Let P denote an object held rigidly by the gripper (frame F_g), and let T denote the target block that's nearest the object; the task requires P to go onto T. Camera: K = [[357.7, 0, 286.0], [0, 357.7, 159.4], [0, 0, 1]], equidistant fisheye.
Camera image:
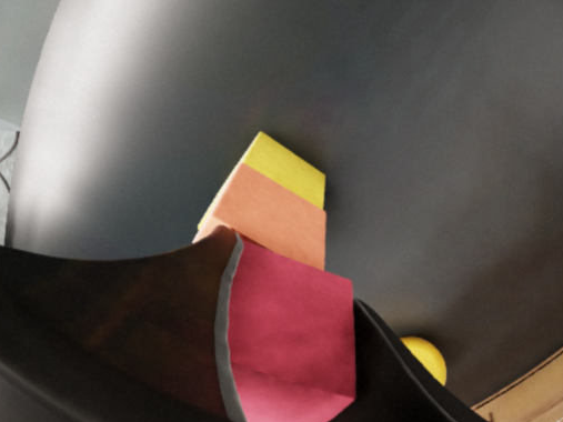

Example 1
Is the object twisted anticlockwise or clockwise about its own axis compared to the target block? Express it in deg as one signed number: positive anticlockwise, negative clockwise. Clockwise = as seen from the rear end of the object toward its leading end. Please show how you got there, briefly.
Across its leading end, its midline runs from (204, 275) to (326, 319)
Matched to the target block, that would run from (208, 267) to (320, 326)
So it's rolled about 11° anticlockwise
Answer: +11
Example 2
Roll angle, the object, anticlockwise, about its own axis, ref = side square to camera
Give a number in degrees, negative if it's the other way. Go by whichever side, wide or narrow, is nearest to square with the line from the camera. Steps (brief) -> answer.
Across its leading end, its midline runs from (204, 275) to (326, 319)
Square to the camera, that would run from (203, 283) to (330, 313)
So it's rolled about 10° clockwise
Answer: -10
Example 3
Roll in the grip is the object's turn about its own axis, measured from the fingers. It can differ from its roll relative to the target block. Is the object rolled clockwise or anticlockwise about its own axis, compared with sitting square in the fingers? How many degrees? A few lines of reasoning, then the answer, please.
Across its leading end, its midline runs from (204, 275) to (326, 319)
Square in the fingers, that would run from (209, 267) to (319, 326)
So it's rolled about 11° anticlockwise
Answer: Anticlockwise, 11 deg
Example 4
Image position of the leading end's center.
(266, 299)
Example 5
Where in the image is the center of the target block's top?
(239, 287)
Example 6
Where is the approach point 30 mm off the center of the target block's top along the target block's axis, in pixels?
(210, 374)
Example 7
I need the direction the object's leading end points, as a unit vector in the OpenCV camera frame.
[0.12, -0.38, 0.92]
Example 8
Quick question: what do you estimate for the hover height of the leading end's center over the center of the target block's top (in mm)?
2.5 mm
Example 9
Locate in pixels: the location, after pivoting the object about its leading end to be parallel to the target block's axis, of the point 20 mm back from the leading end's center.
(252, 356)
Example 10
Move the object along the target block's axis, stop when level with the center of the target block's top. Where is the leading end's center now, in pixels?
(267, 293)
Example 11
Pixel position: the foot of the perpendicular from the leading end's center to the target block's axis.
(237, 293)
